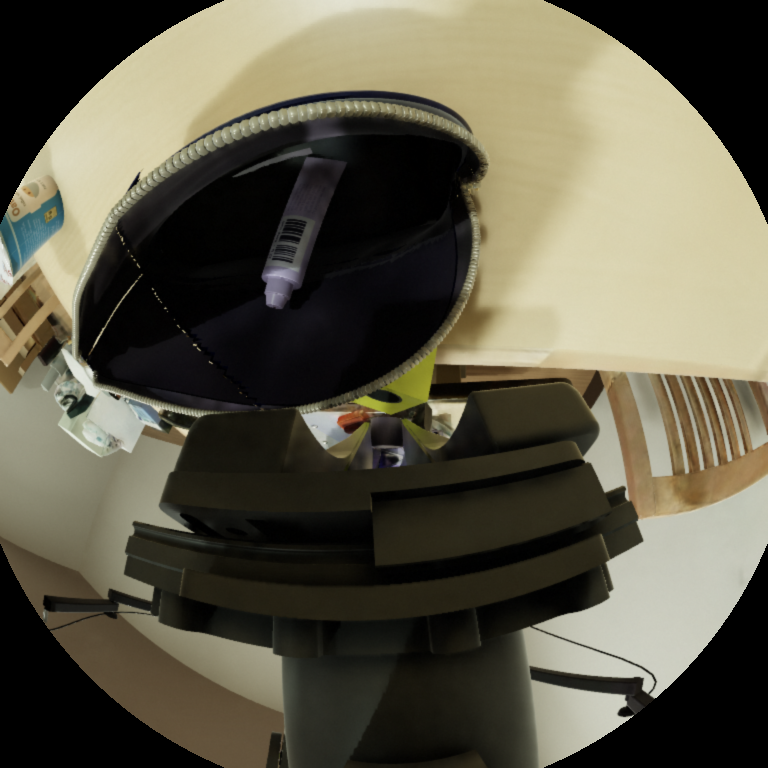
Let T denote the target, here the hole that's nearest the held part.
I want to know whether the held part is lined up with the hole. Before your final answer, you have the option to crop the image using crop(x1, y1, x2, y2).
crop(350, 350, 450, 450)
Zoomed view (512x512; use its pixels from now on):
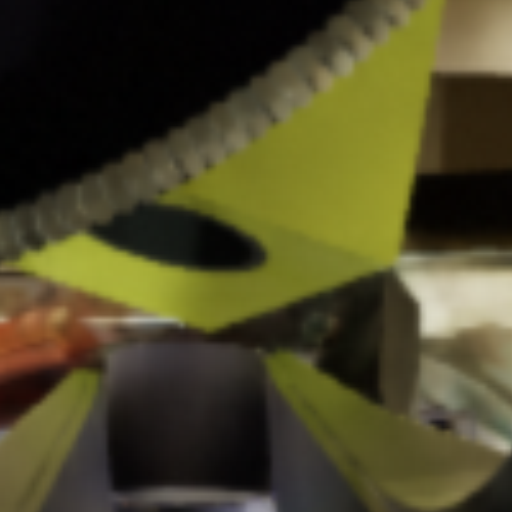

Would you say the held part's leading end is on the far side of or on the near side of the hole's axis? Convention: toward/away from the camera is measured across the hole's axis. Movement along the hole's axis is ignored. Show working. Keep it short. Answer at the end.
Leading end at (189, 359), hole at (168, 236)
Gap along the axis ≈ 11.7 mm
Pushed straight in, it lands at (213, 257)
Its miss has a component of 10.2 px to the far side
Scale that way ≈ 2.68 px/mm
Offset = 10.2 / 2.68 = 3.8 mm
Answer: far side

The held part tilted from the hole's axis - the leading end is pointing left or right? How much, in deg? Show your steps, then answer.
Leading end at (189, 359)
10 mm back along its center line: (188, 451)
If it were straight, that would be at (168, 449)
The difference has a component of 19.5 px right
At about 9.45 px/mm, that's 19.5 / 9.45 = 2.1 mm
Its tail end leans asin(2.1 / 10) = 12° that way, so its leading end points left
Answer: 12° left

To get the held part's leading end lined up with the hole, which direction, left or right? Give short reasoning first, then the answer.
Leading end at (189, 359), hole at (168, 236)
Gap along the axis ≈ 11.7 mm
Pushed straight in, it lands at (213, 257)
Its miss has a component of 49.1 px right
Scale that way ≈ 9.23 px/mm
Offset = 49.1 / 9.23 = 5.3 mm
Answer: left
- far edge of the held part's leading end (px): (184, 376)
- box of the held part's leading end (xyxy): [105, 341, 273, 376]
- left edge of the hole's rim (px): (83, 216)
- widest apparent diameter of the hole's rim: 175 px
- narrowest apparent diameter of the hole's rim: 51 px
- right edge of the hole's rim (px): (253, 256)
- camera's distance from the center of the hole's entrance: 15.7 cm
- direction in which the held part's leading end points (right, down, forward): [0.02, -0.94, 0.33]
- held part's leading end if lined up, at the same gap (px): (142, 340)
